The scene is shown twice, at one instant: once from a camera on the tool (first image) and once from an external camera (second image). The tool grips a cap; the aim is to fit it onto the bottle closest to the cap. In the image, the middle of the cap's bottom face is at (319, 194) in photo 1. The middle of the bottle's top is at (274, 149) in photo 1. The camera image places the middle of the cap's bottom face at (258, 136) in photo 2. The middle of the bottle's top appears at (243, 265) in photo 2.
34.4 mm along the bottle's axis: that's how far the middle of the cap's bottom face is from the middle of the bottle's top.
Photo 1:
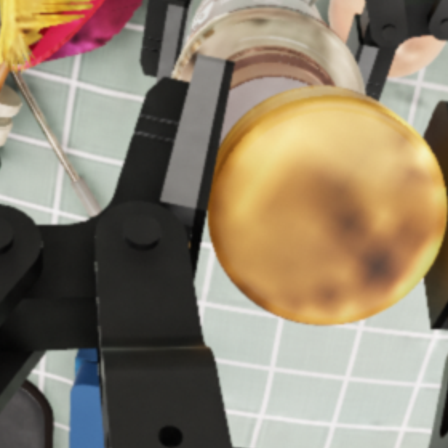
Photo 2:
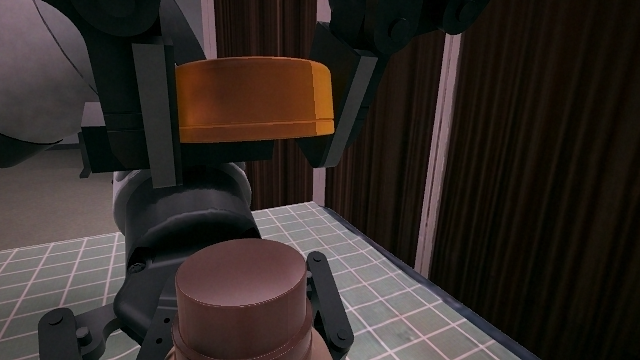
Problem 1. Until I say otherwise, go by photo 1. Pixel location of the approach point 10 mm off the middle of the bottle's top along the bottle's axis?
(276, 164)

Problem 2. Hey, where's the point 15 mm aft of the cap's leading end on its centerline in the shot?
(329, 215)

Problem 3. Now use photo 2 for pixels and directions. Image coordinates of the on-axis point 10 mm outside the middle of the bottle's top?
(242, 232)

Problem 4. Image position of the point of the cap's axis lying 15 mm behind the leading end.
(253, 76)

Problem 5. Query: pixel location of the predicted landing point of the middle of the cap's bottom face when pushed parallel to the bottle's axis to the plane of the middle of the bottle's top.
(261, 254)

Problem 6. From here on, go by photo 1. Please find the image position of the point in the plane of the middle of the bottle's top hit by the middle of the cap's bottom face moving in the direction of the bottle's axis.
(304, 139)

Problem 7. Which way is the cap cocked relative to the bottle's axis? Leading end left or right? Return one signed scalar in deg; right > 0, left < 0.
-2

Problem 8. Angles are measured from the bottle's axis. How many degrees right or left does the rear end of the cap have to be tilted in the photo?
2° left.

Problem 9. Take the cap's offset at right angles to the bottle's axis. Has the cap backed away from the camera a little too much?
No

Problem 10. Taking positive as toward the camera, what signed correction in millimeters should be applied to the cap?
-1.1 mm

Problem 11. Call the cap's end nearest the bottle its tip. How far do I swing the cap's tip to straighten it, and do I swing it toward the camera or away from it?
8°, toward the camera

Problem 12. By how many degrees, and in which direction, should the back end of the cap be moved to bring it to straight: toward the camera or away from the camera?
8°, away from the camera

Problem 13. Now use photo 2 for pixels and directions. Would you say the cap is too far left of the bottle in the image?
No

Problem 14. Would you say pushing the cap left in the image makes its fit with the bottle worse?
No
